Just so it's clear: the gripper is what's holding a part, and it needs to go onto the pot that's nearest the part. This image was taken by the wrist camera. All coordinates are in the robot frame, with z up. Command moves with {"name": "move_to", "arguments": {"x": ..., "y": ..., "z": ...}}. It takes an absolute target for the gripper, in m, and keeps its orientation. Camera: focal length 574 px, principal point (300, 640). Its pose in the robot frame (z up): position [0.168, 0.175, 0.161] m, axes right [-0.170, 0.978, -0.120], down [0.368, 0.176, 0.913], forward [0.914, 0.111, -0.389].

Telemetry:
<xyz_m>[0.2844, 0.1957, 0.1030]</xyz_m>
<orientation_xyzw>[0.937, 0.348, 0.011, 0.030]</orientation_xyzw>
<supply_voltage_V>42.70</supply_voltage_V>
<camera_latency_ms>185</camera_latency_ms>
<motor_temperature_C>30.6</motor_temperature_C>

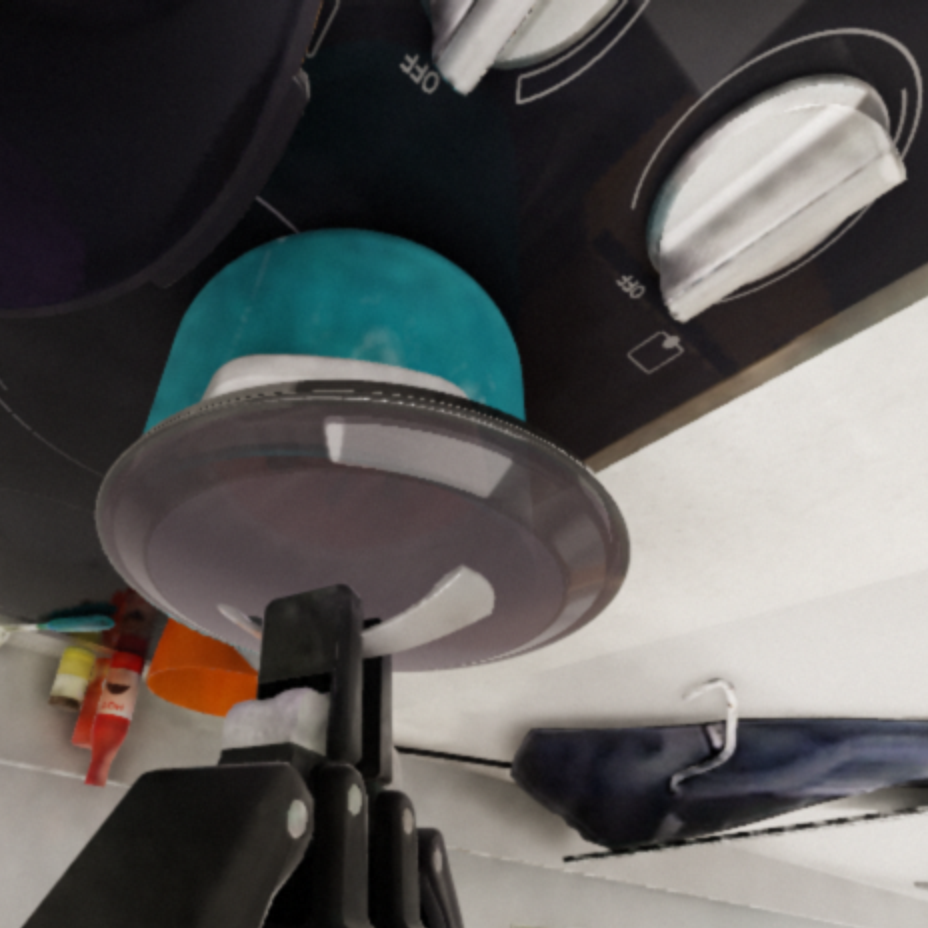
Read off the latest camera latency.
185 ms

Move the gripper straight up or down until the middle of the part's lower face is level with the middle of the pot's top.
{"name": "move_to", "arguments": {"x": 0.2844, "y": 0.1957, "z": 0.0966}}
